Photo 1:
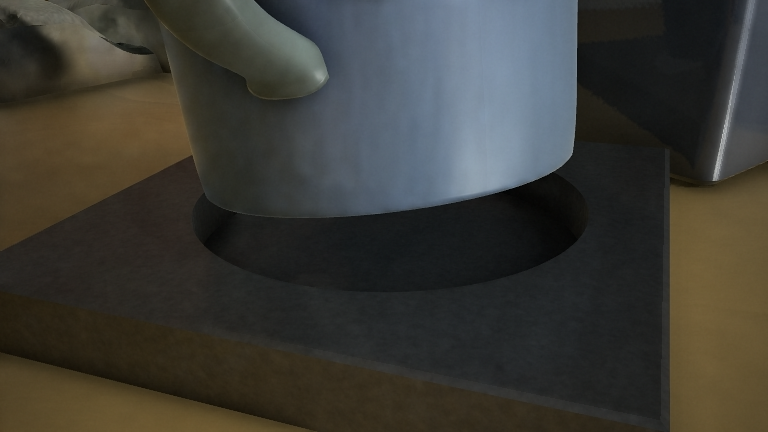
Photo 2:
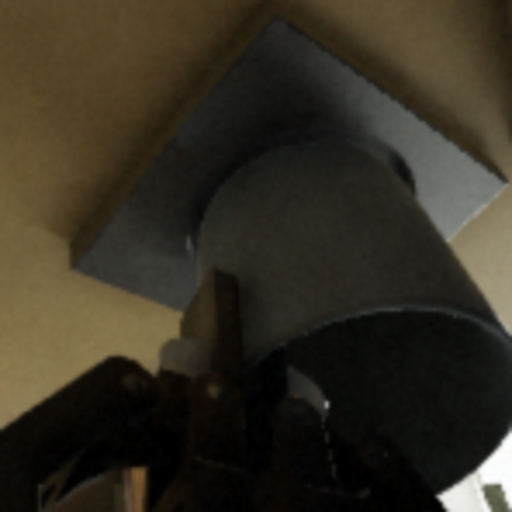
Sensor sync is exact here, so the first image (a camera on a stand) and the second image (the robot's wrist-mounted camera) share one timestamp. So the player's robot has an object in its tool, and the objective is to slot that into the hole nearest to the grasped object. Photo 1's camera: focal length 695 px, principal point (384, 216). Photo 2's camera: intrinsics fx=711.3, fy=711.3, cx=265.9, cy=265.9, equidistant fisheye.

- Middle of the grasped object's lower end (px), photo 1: (387, 165)
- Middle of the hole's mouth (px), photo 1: (389, 197)
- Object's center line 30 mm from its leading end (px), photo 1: (370, 23)
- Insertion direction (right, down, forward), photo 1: [0.02, 0.92, 0.39]
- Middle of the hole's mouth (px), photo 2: (305, 224)
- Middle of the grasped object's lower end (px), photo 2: (308, 239)
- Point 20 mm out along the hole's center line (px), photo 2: (318, 263)
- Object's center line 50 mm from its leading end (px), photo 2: (339, 334)
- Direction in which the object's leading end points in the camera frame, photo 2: [-0.14, -0.59, 0.79]
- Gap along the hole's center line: 7.7 mm
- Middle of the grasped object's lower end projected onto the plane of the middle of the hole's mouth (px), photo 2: (303, 225)
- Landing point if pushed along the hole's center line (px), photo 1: (388, 198)
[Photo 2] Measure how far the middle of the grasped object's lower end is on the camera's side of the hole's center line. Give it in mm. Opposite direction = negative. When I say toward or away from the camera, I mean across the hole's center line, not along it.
-0.3
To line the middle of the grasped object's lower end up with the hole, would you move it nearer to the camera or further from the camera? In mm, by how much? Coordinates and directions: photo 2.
Nearer, 0.3 mm
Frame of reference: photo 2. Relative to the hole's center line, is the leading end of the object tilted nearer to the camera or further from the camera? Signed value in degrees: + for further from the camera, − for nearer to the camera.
9
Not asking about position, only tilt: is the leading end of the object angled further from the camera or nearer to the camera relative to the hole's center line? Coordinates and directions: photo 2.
Further
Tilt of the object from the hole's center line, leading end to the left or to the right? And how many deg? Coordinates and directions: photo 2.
Right, 1°
